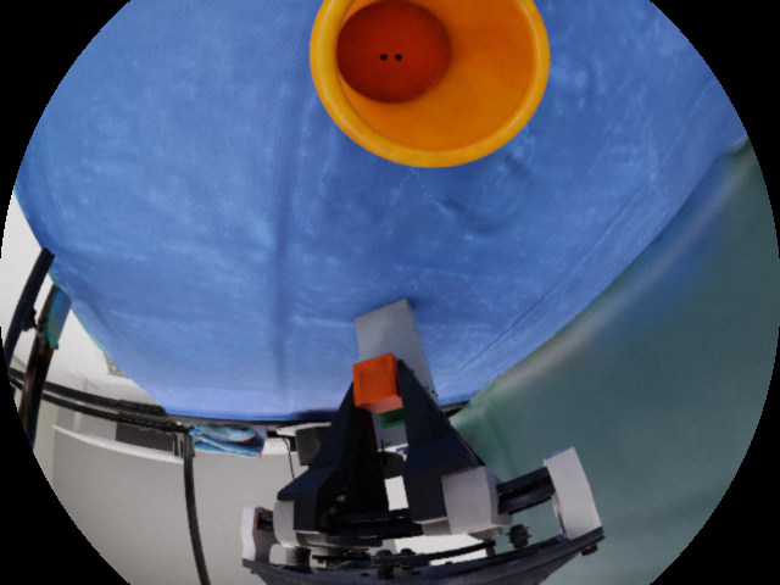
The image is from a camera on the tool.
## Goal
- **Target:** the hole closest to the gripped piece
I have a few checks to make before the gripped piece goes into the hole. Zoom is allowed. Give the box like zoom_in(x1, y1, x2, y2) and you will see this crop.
zoom_in(330, 320, 460, 450)
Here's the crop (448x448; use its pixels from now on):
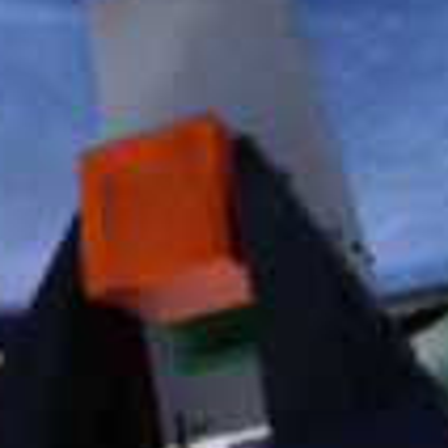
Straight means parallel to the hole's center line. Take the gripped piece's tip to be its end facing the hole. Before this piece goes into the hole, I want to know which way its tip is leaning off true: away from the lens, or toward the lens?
Toward the lens
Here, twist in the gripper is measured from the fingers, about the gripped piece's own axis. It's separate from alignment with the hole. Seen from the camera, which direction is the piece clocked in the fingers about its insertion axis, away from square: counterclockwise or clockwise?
clockwise
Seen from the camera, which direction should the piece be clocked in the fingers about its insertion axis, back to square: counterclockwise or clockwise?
counterclockwise
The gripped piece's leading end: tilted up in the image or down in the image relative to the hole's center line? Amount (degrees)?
1 deg down
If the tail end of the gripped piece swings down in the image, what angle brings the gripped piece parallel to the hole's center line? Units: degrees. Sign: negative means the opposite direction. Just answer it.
1
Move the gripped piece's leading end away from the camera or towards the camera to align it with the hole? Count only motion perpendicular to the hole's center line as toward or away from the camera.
Away
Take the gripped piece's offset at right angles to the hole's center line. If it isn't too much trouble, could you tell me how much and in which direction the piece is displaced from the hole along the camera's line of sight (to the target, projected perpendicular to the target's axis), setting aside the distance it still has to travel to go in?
3.5 mm toward the camera
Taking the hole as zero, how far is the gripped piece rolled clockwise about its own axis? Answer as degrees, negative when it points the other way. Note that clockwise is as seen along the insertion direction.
3
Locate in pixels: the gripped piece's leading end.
(215, 242)
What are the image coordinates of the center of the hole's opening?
(238, 283)
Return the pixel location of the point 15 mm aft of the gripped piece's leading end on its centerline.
(176, 219)
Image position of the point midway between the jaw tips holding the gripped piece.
(182, 215)
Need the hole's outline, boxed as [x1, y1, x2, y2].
[168, 206, 314, 359]
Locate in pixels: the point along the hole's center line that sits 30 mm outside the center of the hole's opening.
(181, 258)
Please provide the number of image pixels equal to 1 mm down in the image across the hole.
4.8
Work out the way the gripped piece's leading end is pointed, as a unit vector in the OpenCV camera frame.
[0.44, 0.54, 0.72]
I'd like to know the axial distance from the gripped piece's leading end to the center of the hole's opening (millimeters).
27.5
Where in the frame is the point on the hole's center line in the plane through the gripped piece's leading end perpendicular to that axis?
(186, 261)
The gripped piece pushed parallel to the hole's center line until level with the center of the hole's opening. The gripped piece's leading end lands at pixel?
(264, 267)
